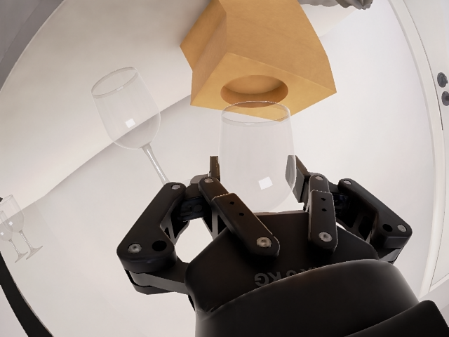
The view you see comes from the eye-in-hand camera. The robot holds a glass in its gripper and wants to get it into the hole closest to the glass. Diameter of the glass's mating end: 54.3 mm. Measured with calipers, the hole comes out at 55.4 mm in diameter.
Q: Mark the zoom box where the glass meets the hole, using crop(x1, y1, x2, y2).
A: crop(180, 70, 380, 270)
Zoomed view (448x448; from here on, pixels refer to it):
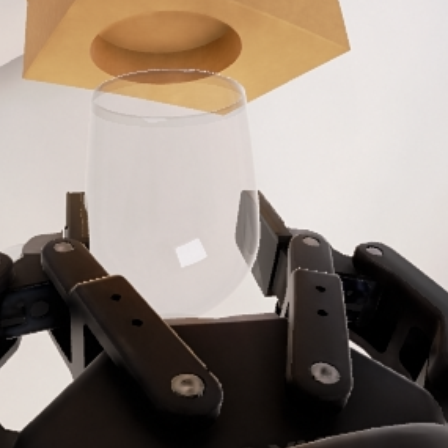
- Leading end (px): (168, 96)
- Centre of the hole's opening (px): (166, 52)
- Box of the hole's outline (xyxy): [90, 10, 241, 84]
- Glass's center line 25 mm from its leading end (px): (170, 168)
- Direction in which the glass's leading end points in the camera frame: [-0.01, -1.00, 0.06]
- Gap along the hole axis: 20.2 mm
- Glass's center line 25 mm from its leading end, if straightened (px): (171, 167)
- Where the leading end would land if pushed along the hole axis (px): (164, 44)
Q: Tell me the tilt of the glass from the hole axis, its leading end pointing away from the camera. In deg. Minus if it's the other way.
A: -6
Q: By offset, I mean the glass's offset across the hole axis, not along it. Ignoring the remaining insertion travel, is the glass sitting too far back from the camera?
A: No.
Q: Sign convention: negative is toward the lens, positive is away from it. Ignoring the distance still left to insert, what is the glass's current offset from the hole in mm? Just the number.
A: -5.8
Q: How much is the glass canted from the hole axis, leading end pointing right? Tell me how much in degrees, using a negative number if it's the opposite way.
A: +1
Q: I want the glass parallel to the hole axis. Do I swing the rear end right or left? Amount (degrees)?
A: 1° right
